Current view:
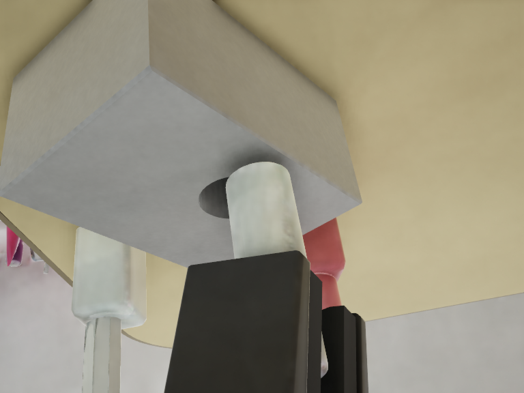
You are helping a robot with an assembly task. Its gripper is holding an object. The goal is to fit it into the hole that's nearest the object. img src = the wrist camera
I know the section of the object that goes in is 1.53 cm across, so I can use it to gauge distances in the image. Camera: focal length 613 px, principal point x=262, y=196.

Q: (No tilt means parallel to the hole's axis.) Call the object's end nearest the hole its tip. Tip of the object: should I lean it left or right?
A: Right.

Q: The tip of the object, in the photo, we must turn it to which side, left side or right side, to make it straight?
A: right

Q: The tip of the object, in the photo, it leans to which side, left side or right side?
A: left

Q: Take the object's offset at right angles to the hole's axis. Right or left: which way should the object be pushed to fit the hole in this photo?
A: It should be pushed to the left.

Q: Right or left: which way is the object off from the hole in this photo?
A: It's off to the right.

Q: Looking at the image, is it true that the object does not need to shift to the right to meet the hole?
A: Yes

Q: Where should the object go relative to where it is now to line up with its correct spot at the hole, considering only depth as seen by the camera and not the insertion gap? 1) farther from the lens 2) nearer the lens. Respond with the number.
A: 1
